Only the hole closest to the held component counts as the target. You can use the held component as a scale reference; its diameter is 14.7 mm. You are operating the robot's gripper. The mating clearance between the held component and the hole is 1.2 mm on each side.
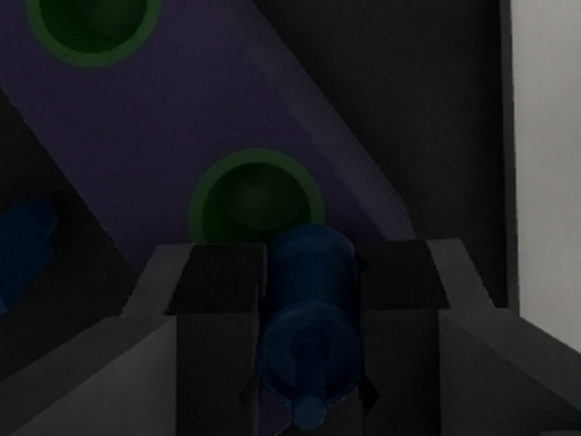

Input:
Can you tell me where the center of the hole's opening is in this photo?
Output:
(256, 218)
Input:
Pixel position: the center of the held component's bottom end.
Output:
(311, 270)
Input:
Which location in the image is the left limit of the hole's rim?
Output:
(201, 212)
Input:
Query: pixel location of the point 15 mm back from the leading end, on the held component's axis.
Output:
(309, 356)
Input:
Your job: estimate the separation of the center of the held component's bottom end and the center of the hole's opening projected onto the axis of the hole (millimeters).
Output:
5.5 mm
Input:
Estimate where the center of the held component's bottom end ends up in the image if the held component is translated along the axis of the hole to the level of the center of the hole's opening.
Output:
(312, 250)
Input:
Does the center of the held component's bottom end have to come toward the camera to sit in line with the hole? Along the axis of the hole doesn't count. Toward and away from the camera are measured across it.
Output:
Yes
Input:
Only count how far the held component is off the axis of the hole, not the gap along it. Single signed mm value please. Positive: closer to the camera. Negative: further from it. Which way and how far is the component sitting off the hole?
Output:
-3.8
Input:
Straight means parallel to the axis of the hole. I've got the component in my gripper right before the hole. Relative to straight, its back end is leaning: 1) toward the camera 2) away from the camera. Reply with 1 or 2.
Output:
2
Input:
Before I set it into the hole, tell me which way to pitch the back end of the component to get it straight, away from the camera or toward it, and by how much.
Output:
Toward the camera by 6°
